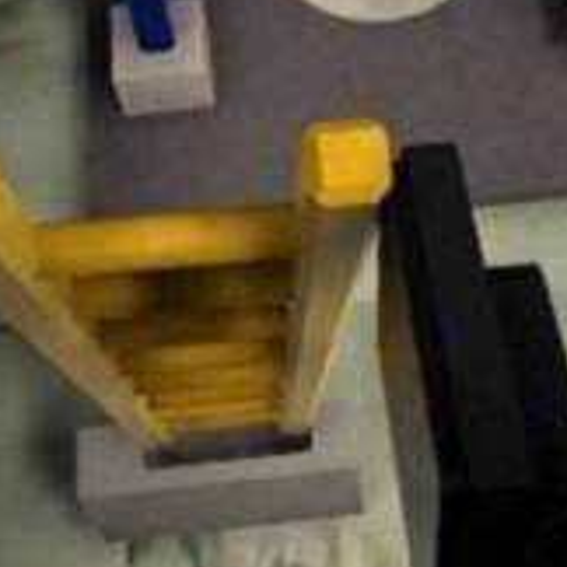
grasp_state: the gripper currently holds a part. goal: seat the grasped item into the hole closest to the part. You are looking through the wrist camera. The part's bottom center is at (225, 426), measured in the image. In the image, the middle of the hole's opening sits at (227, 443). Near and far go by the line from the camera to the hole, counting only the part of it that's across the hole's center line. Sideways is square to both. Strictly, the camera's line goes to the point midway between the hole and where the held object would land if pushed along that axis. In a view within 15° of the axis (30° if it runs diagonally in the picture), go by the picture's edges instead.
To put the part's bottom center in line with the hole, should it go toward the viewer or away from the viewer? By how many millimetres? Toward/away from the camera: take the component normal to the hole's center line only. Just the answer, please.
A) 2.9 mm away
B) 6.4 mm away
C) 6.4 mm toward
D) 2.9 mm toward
D

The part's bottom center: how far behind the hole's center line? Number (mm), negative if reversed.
2.9

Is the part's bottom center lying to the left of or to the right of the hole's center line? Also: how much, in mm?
right, 1.1 mm

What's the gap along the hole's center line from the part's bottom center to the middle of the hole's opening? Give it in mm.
Hard to tell from this far: about 0 to 19 mm. A closer look would settle it.

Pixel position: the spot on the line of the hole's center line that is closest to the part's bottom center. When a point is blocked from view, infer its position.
(225, 437)

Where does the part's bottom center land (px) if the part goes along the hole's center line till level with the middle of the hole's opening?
(227, 432)

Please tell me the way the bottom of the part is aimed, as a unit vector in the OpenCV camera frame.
[-0.06, 0.30, 0.95]

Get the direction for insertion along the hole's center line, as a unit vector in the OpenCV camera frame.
[0.04, 0.53, 0.85]

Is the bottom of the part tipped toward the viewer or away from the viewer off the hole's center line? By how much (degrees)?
away, 16°

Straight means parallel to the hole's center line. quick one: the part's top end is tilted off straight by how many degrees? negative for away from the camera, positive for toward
+16°

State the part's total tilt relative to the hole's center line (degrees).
16°
